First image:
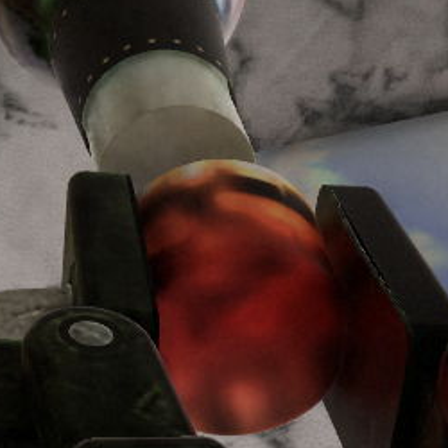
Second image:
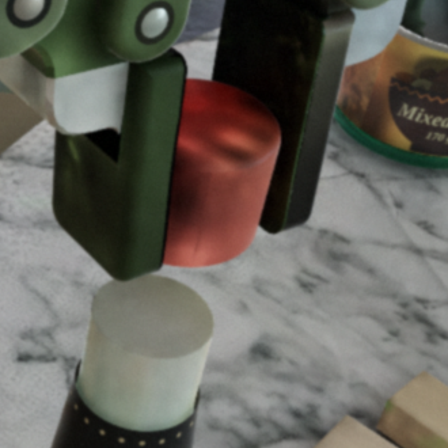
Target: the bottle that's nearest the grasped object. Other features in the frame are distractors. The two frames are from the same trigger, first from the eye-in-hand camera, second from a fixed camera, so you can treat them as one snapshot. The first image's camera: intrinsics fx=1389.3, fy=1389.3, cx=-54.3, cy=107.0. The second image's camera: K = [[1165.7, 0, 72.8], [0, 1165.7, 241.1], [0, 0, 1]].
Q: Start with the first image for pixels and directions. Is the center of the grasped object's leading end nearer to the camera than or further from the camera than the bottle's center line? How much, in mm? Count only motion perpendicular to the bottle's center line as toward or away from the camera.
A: 0 mm
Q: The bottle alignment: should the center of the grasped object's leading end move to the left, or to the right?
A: Left
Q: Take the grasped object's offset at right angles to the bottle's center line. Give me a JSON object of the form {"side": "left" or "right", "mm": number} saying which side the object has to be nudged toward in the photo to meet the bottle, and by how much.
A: {"side": "left", "mm": 2}
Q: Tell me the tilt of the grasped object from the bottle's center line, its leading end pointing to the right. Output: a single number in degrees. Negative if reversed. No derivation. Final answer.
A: +2
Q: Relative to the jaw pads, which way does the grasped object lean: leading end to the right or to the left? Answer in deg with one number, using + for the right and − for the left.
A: +1
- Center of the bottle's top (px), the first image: (177, 176)
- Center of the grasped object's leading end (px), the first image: (215, 250)
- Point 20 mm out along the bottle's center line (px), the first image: (201, 255)
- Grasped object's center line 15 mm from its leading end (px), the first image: (233, 319)
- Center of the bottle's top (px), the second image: (153, 314)
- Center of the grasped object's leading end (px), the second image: (179, 217)
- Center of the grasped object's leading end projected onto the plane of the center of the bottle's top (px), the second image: (158, 308)
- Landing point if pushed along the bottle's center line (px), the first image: (189, 172)
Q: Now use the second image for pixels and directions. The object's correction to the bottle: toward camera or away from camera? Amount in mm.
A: Toward camera, 2 mm.
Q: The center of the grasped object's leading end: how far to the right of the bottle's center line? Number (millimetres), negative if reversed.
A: +1
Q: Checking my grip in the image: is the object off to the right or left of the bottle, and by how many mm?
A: Right, 1 mm
